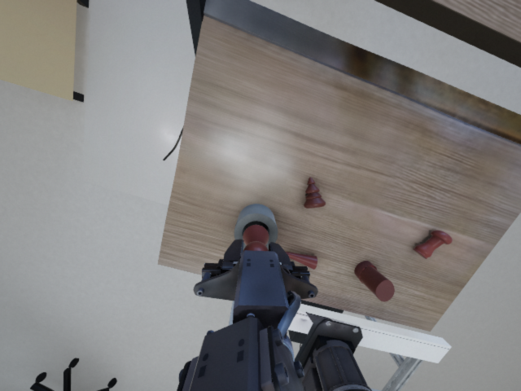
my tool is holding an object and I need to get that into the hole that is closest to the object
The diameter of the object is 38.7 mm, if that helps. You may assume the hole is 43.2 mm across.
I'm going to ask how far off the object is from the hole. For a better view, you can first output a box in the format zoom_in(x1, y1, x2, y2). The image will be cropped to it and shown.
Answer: zoom_in(210, 190, 310, 290)
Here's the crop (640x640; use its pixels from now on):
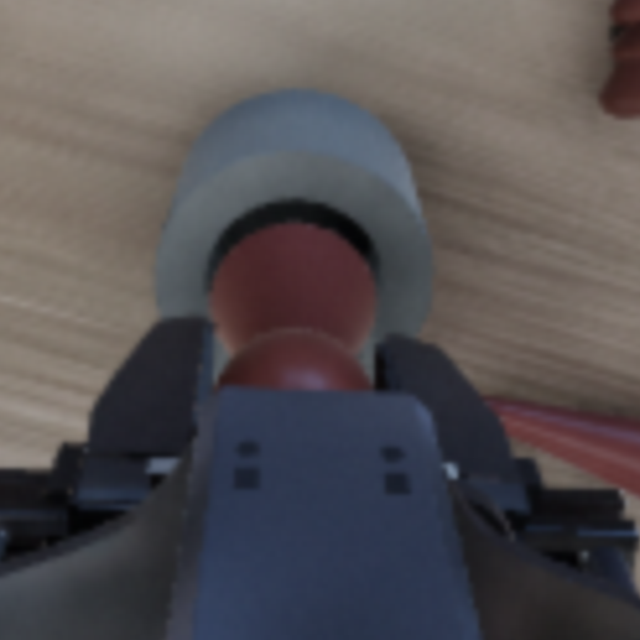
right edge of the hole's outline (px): (383, 283)
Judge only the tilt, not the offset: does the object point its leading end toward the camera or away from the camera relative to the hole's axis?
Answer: away
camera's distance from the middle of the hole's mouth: 25.1 cm
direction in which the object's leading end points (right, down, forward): [-0.02, -0.16, 0.99]
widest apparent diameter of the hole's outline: 178 px
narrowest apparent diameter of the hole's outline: 161 px
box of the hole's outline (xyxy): [205, 199, 383, 361]
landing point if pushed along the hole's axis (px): (293, 282)
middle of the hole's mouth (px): (294, 282)
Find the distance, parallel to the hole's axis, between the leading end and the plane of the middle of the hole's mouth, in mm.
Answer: Hard to tell from this far: about 1 to 27 mm. A closer look would settle it.
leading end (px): (293, 298)
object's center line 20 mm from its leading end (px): (292, 337)
